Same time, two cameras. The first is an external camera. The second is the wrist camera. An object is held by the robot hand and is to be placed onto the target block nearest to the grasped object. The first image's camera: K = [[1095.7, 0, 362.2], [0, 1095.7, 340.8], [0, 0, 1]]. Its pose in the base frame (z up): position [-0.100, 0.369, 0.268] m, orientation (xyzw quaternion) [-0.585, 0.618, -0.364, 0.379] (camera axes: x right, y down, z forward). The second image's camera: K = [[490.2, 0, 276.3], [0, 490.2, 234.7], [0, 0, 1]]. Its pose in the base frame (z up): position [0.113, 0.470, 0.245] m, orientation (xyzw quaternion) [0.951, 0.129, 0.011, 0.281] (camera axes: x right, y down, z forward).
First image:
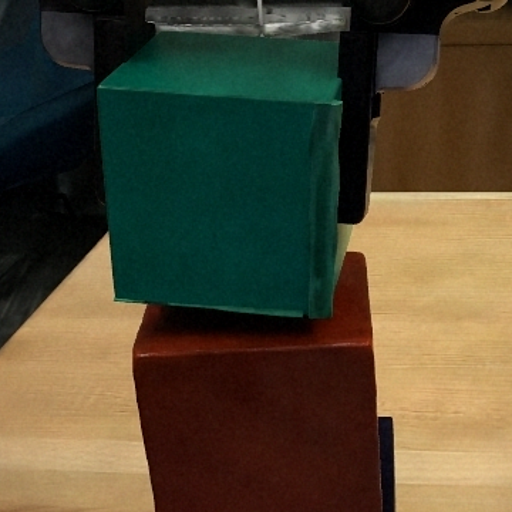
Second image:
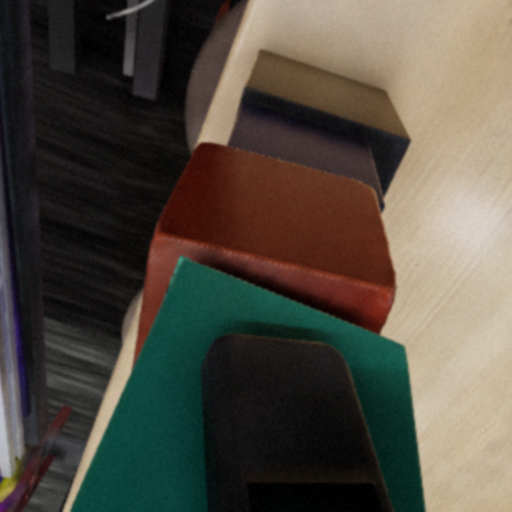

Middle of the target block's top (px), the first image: (257, 296)
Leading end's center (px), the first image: (243, 265)
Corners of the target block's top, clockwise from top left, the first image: (160, 259), (366, 248), (374, 341), (126, 354)
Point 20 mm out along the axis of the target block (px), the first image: (249, 211)
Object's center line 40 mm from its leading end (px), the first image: (238, 86)
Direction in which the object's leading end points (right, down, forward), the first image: [-0.03, 0.87, 0.50]
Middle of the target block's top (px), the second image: (250, 351)
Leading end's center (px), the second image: (251, 370)
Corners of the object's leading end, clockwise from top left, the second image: (175, 251), (408, 343), (307, 456), (124, 392)
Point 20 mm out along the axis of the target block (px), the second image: (240, 430)
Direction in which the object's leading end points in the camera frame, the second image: [0.13, -0.58, 0.81]
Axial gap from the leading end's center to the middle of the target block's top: 7.6 mm
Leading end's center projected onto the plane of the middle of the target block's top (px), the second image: (254, 343)
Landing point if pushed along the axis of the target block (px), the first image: (246, 296)

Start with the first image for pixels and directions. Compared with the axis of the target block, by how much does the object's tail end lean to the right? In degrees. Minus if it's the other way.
4

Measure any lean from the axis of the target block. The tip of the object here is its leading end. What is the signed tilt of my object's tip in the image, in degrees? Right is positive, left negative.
-4°

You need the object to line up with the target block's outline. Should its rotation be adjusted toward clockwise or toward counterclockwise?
It should be adjusted toward counterclockwise.

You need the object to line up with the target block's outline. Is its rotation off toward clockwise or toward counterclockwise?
It's off toward clockwise.

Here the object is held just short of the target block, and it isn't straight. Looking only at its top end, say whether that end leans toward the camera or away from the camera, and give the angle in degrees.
Toward the camera, 4°

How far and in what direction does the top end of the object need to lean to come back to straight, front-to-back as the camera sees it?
4° away from the camera

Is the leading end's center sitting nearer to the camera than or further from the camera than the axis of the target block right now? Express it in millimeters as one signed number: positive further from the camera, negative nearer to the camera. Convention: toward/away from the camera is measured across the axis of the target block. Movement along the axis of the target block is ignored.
0.6
